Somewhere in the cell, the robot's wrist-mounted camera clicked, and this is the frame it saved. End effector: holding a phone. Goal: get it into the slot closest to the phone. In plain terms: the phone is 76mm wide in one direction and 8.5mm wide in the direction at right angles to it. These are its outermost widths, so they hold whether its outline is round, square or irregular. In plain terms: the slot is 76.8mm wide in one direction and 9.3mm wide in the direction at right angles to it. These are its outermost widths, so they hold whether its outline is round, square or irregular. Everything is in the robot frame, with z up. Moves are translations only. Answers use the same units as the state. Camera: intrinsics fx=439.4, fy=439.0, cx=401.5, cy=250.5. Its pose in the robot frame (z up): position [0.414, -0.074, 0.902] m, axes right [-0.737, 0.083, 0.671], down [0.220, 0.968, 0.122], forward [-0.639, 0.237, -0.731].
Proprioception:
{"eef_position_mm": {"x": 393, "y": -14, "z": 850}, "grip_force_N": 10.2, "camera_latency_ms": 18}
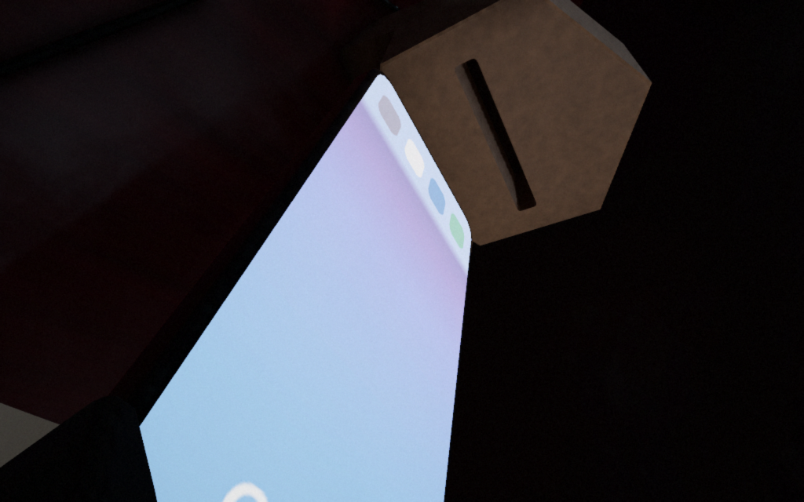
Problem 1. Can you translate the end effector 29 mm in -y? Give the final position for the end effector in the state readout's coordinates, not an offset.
{"x": 393, "y": -43, "z": 850}
